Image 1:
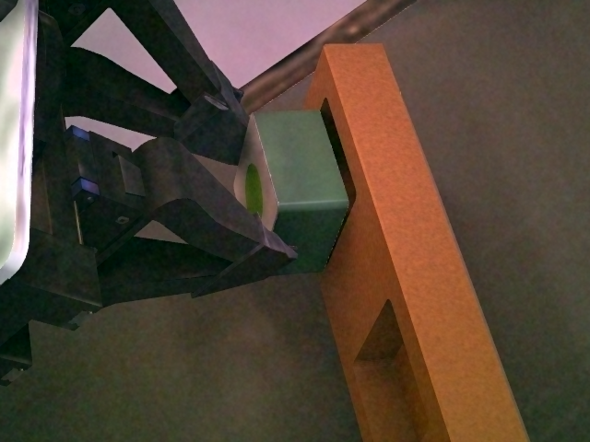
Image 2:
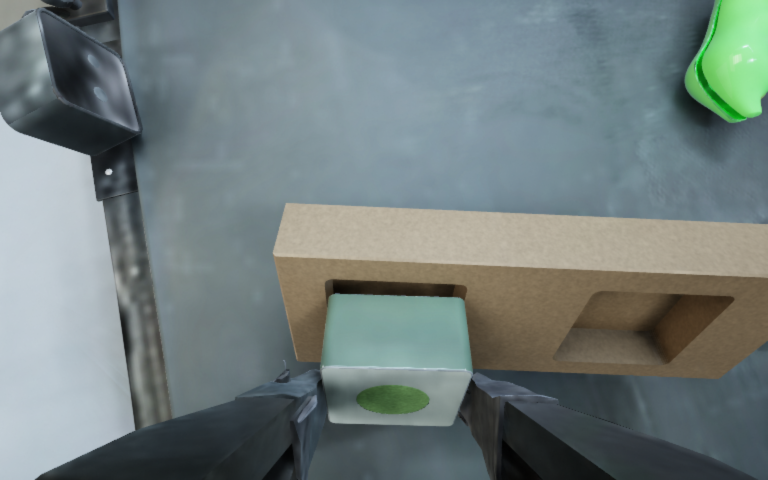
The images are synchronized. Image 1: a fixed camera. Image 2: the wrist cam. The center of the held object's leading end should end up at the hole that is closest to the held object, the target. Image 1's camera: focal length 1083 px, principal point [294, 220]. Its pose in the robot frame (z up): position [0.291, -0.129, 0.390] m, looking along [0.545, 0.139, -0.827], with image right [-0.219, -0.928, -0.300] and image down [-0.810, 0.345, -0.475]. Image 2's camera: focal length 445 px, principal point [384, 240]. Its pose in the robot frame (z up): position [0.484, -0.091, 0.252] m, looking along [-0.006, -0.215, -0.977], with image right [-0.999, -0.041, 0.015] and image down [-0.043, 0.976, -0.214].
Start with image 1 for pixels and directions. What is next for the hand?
Shift the held object 3 mm toward the top of the picture and 3 mm to the near side. Then slide it straight in.
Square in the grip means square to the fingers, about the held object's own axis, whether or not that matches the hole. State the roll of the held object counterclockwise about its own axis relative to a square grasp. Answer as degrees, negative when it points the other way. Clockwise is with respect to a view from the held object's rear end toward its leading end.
-1
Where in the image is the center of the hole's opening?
[325, 183]
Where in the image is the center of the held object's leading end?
[321, 191]
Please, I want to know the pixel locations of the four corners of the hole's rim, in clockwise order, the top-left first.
[325, 94], [357, 195], [325, 269], [298, 172]
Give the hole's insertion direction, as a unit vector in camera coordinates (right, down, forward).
[0.95, -0.05, 0.30]
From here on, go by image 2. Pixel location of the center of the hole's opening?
[392, 321]
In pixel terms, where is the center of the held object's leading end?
[393, 330]
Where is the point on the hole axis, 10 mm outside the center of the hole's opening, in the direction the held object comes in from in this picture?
[392, 352]
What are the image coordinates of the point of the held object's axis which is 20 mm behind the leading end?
[393, 395]
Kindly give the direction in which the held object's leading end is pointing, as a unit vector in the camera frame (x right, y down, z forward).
[0.02, -0.74, 0.67]
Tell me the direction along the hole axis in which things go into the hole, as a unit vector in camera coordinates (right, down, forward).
[0.03, -0.73, 0.68]
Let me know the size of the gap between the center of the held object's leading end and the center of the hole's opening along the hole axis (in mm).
1 mm
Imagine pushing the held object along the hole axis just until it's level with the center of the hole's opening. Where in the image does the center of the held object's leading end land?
[393, 328]
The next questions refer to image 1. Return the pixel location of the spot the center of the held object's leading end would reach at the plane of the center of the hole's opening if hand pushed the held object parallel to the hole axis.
[323, 191]
